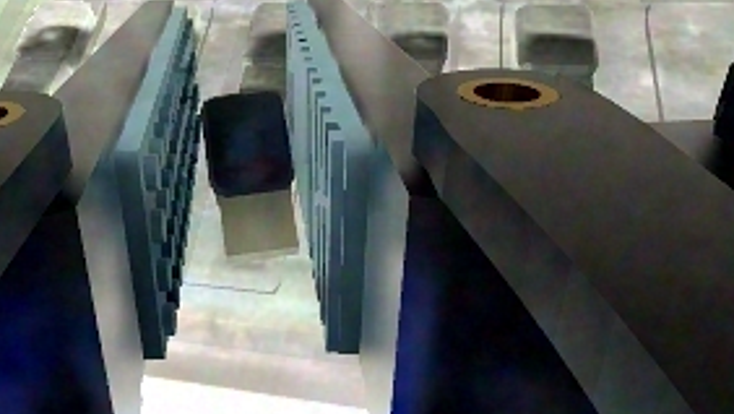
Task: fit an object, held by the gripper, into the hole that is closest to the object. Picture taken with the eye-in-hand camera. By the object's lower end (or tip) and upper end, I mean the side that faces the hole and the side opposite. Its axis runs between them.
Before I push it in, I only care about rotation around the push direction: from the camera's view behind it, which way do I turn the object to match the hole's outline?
Clockwise
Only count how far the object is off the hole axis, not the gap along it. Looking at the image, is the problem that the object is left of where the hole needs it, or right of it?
It's right of it.
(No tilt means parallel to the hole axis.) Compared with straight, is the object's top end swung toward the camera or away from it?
The top end is swung toward the camera.
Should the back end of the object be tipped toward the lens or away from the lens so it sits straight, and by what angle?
Away from the lens, 15°
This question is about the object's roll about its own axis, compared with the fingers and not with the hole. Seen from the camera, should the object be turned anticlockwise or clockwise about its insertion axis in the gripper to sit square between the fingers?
Clockwise
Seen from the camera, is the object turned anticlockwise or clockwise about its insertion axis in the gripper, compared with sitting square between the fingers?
Anticlockwise
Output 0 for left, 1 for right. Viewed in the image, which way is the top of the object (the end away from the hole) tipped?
1
